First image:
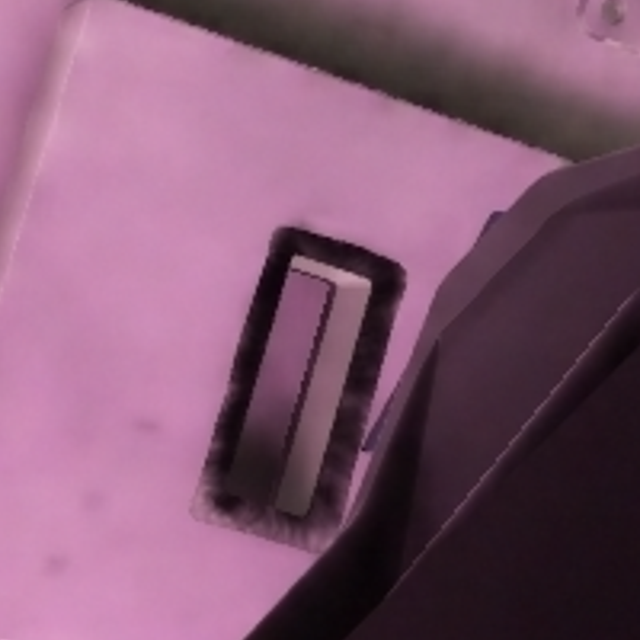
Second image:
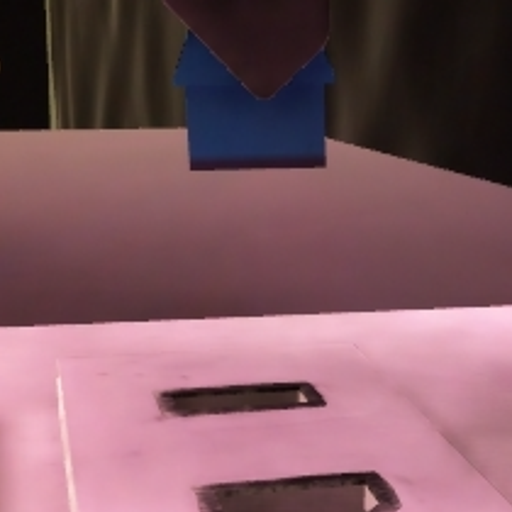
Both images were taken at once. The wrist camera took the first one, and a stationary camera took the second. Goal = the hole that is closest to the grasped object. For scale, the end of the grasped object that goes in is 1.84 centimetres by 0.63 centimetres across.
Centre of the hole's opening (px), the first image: [301, 385]
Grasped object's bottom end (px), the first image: [465, 353]
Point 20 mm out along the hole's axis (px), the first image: [395, 389]
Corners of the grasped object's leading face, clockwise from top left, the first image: [492, 210], [568, 258], [437, 497], [359, 450]
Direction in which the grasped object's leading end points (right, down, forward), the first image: [-0.27, 0.07, 0.96]
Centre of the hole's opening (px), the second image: [240, 397]
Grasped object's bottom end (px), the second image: [258, 166]
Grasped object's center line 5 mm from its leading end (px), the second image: [257, 129]
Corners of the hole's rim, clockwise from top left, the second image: [170, 393], [300, 385], [312, 401], [177, 410]
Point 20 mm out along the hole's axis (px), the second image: [241, 262]
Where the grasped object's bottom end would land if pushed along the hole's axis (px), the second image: [256, 394]
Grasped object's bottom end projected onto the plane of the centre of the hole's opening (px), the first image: [300, 350]
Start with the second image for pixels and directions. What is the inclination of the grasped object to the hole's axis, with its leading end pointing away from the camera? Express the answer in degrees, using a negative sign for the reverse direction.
-1
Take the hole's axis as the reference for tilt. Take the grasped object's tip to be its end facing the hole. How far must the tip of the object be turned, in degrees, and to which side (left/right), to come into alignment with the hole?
3 degrees, left
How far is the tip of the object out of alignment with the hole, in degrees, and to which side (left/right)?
3 degrees, right
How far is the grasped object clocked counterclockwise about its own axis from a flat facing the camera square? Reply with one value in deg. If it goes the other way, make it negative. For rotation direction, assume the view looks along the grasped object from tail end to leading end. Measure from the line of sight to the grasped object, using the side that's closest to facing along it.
-2
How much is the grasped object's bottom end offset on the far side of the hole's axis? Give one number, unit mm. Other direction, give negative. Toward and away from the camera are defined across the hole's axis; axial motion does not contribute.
1.4
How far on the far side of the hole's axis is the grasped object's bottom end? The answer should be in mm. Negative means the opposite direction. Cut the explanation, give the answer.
1.4
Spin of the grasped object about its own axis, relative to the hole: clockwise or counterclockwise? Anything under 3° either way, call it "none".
Clockwise
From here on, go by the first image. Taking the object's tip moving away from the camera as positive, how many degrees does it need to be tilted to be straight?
-2°
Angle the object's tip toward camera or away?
toward
